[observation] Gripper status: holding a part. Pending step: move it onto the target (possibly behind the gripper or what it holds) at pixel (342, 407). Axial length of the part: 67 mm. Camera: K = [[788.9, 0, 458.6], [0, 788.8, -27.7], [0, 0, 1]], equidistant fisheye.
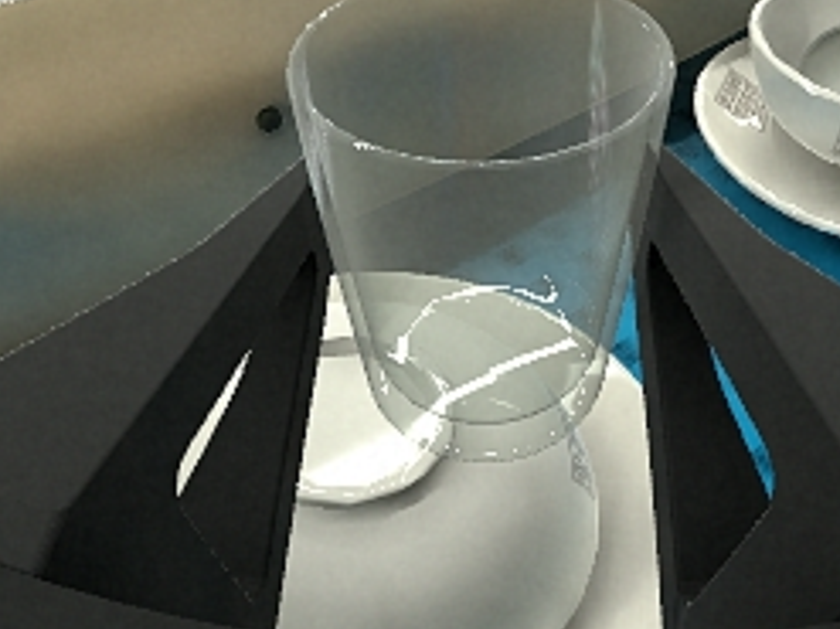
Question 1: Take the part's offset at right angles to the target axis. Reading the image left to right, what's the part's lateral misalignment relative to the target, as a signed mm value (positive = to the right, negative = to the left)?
+27.4 mm
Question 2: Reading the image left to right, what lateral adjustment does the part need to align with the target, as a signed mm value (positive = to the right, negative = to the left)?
-27.4 mm
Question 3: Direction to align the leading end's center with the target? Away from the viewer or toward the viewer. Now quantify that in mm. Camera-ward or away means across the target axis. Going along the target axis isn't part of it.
10.9 mm away
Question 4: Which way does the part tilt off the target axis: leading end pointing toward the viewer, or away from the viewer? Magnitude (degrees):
0°
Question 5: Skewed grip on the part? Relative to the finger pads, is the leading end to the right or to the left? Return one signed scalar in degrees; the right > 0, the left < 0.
2
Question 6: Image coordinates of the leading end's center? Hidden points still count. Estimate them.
[485, 372]
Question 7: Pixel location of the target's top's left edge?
[231, 411]
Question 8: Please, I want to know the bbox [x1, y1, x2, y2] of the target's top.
[234, 325, 455, 503]
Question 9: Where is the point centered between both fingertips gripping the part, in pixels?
[482, 180]
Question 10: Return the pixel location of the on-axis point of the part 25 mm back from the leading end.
[484, 278]
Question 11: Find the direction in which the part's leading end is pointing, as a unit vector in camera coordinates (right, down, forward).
[0.03, 0.91, 0.42]
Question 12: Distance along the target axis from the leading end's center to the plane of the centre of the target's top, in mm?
23.5 mm
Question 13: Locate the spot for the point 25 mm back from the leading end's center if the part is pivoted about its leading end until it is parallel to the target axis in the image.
[487, 278]
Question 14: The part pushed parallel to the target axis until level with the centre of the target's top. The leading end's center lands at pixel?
[484, 439]
